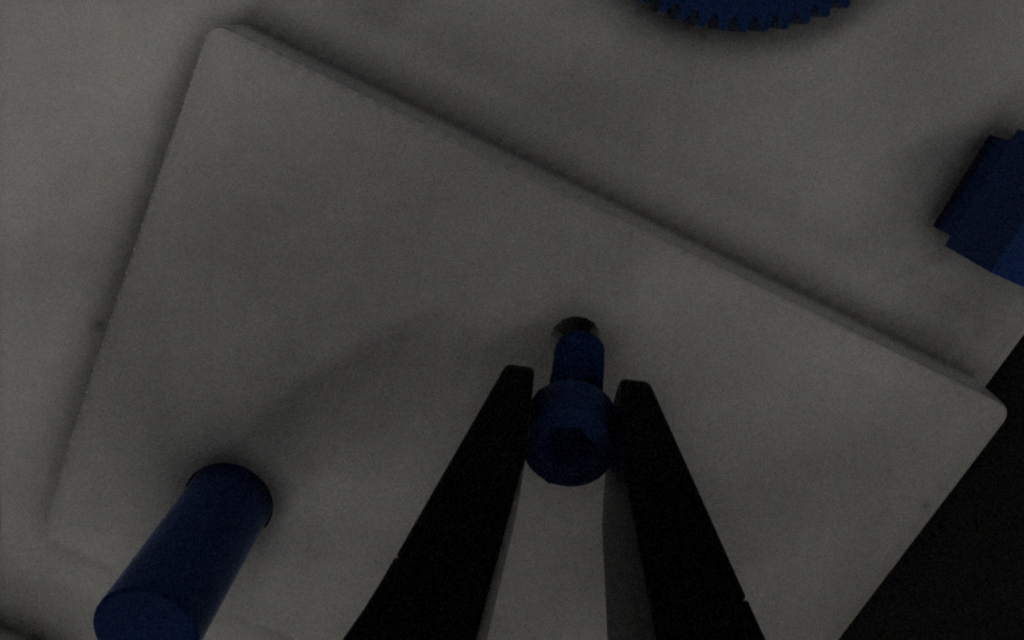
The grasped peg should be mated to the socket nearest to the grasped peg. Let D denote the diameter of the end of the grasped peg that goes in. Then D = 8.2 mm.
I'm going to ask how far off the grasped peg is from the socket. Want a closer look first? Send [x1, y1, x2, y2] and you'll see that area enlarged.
[470, 290, 680, 500]
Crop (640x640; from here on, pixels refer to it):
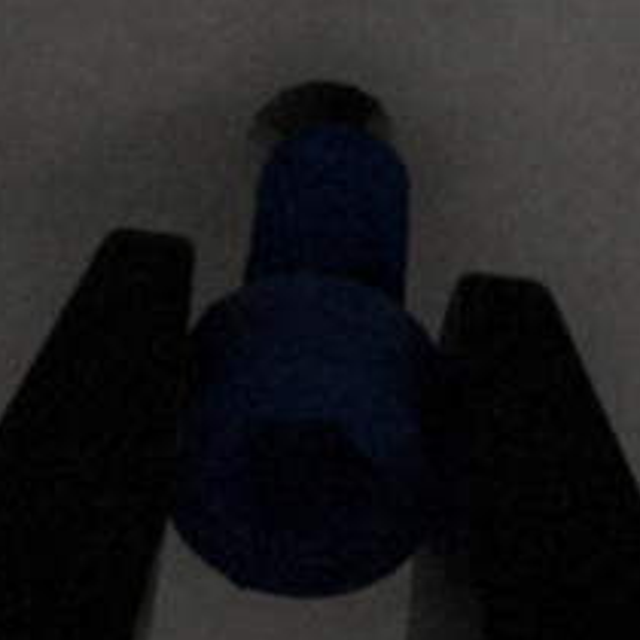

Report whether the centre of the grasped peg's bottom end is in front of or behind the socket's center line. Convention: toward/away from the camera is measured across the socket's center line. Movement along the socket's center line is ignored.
in front

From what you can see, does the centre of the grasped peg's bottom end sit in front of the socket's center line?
yes

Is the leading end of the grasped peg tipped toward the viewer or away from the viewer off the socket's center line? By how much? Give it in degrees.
4.6° toward

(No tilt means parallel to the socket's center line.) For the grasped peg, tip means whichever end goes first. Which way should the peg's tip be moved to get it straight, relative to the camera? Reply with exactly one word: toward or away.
away

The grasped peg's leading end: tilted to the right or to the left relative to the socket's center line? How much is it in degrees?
5.5° right

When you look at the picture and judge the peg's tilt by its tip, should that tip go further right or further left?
The tip should go further left.
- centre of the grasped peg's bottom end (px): (334, 185)
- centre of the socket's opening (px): (322, 156)
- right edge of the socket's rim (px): (401, 148)
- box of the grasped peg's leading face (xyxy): [259, 117, 410, 252]
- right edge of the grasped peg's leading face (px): (410, 181)
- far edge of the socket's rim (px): (330, 228)
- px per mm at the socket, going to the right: 17.5
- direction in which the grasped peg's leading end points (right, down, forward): [0.12, -0.42, 0.90]
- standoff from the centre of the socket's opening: 9.0 mm
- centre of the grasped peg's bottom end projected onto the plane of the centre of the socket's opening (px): (328, 127)
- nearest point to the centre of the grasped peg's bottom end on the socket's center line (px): (328, 216)
